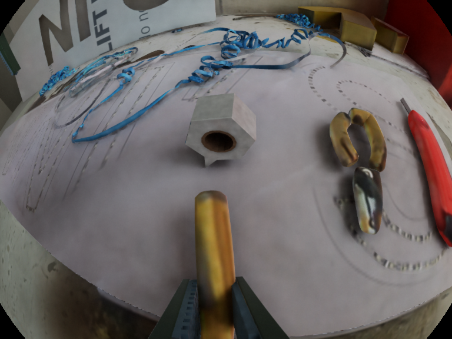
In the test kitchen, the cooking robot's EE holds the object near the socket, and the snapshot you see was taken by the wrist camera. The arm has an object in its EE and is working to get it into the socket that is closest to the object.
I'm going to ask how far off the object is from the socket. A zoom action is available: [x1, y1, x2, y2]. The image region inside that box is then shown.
[70, 40, 310, 280]
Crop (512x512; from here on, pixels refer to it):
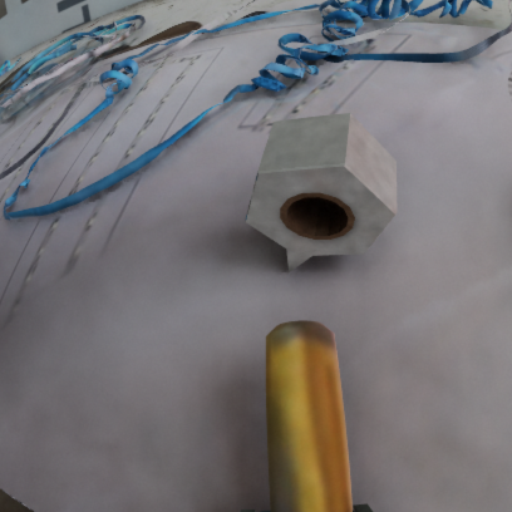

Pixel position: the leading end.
[301, 325]

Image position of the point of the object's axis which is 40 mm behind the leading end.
[304, 499]

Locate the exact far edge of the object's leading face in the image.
[299, 331]

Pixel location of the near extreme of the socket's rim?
[320, 197]

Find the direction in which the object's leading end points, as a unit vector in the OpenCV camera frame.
[-0.03, -0.94, 0.35]

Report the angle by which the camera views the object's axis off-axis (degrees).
77°

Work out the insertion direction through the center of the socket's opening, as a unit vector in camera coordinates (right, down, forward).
[0.09, -0.86, 0.50]

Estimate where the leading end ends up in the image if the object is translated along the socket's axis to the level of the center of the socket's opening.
[317, 212]

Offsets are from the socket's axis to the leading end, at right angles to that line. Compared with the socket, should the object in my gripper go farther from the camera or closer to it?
It should go farther from the camera.

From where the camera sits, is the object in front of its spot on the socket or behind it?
in front

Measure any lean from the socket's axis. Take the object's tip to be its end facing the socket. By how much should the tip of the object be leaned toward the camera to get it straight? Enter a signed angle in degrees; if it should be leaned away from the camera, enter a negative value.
-9°

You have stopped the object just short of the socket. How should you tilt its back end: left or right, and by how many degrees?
Left, 8°

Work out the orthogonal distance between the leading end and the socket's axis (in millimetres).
3 mm
